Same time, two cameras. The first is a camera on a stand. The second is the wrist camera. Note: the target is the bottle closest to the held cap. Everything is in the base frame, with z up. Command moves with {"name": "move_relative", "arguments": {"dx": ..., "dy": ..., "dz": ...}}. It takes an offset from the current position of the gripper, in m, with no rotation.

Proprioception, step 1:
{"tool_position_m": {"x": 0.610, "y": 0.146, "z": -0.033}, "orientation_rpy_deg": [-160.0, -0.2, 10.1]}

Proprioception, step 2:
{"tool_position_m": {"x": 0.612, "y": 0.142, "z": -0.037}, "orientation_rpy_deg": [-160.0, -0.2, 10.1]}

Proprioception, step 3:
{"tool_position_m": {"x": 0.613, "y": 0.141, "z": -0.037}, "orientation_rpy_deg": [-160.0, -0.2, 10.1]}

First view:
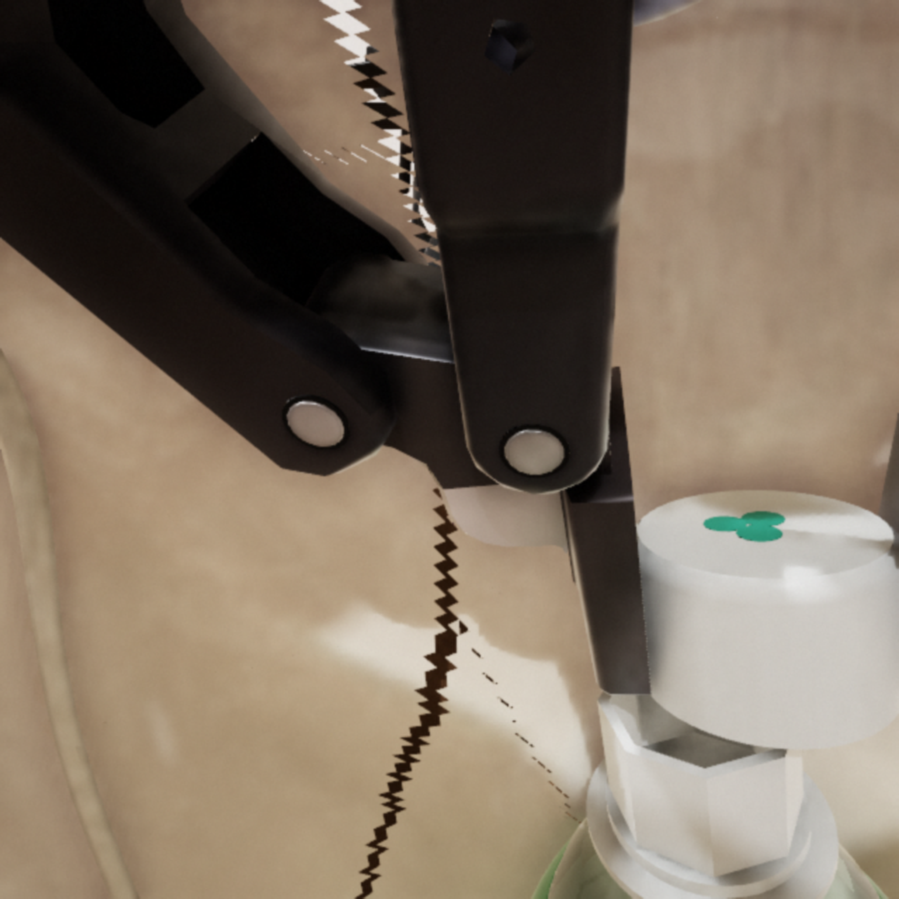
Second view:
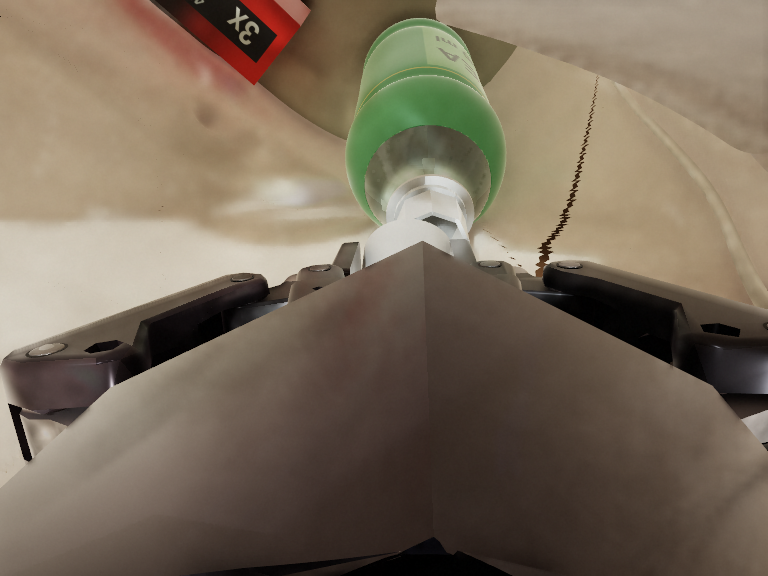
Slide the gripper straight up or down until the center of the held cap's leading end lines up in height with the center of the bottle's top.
{"name": "move_relative", "arguments": {"dx": 0.000, "dy": 0.000, "dz": -0.004}}
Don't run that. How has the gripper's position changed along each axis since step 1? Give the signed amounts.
{"x": 0.003, "y": -0.005, "z": -0.004}
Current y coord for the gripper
0.141
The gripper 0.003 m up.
{"name": "move_relative", "arguments": {"dx": 0.000, "dy": 0.000, "dz": 0.003}}
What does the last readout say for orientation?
[-160.0, -0.2, 10.1]
